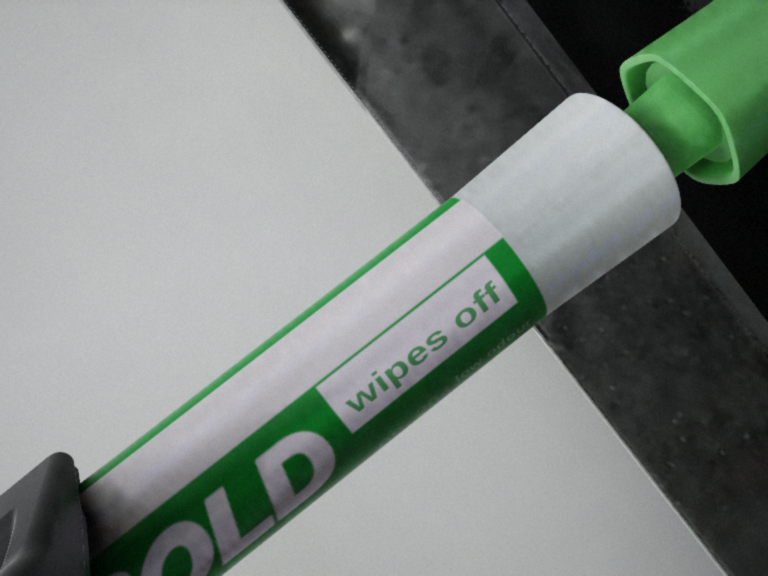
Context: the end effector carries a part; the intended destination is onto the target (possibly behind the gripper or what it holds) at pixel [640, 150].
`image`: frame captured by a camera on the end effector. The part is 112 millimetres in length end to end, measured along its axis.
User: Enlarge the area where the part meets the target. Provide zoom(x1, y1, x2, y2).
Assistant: zoom(400, 10, 730, 340)
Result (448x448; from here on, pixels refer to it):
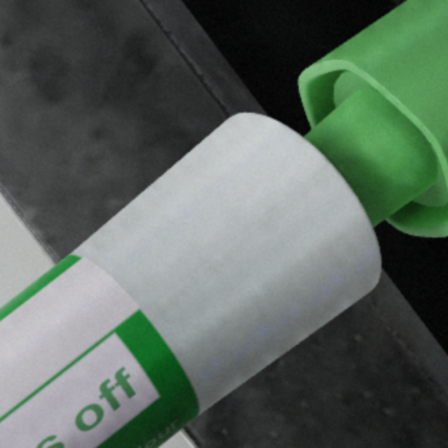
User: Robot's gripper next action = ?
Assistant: Tilt the part's back end 5° away from the viewer, pivoting on its leading end. Then guide it straight on.
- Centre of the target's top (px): [326, 190]
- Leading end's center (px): [298, 204]
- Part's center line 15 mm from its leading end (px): [163, 310]
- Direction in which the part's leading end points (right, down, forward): [0.79, -0.61, 0.09]
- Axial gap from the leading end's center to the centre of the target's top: 2.4 mm
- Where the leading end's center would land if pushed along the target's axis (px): [320, 187]
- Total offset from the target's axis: 0.8 mm
